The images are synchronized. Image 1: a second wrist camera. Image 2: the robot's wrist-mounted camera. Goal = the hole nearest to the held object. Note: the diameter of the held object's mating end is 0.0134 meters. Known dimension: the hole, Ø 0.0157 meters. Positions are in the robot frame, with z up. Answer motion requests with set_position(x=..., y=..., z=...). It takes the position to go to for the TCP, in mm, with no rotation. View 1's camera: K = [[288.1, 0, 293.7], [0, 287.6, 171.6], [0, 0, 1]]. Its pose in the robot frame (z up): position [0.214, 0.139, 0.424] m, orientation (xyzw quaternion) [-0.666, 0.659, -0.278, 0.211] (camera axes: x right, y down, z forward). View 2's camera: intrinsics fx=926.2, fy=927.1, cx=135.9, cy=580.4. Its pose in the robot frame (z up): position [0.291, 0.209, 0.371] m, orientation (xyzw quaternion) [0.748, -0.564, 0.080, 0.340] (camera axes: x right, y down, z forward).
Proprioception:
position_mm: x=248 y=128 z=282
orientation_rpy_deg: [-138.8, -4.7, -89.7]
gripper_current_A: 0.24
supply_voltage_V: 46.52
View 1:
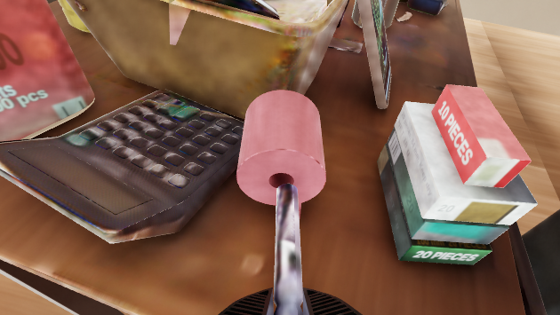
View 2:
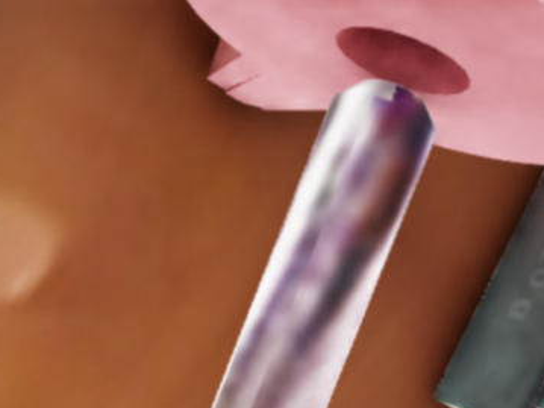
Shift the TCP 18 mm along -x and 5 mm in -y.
set_position(x=230, y=123, z=282)
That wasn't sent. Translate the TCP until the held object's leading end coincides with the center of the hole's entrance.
set_position(x=250, y=132, z=286)
